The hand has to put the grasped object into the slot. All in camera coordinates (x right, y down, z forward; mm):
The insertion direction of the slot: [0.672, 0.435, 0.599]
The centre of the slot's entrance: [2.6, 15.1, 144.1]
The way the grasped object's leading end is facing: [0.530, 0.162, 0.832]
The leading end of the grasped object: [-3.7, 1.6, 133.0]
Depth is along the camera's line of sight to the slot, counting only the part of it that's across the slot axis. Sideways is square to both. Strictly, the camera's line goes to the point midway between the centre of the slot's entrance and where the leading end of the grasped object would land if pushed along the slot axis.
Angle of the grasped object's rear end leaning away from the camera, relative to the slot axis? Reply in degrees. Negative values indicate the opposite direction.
-20.0

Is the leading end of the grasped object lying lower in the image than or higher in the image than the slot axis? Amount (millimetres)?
7.8 mm higher

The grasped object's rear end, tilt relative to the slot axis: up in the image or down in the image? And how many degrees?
10.1° down

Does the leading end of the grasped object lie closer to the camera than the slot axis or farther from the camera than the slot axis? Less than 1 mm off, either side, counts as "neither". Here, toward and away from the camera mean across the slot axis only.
closer
